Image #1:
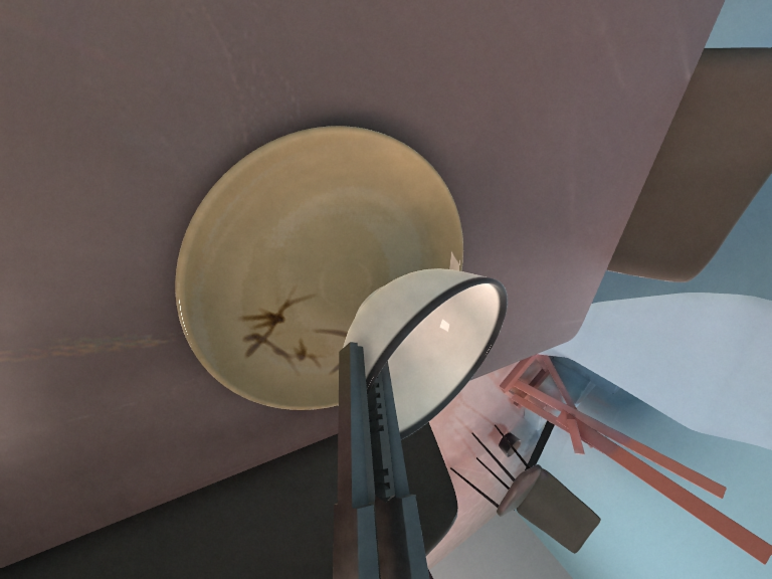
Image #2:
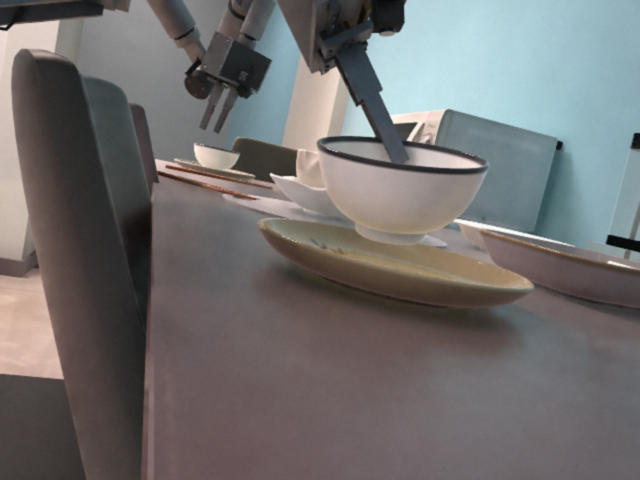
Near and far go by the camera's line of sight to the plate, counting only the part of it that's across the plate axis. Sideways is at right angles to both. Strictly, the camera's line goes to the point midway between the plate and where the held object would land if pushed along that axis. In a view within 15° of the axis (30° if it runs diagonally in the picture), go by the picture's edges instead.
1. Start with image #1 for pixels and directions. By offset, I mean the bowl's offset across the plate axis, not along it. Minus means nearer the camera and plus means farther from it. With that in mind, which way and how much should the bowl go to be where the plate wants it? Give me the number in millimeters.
-18.6 mm
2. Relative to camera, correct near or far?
Near
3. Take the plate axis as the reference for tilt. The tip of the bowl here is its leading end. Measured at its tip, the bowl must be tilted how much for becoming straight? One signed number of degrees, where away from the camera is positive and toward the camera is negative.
+12°
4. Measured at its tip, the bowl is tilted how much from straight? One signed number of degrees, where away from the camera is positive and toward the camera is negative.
-12°
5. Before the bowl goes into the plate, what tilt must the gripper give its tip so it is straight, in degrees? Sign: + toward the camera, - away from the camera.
-12°
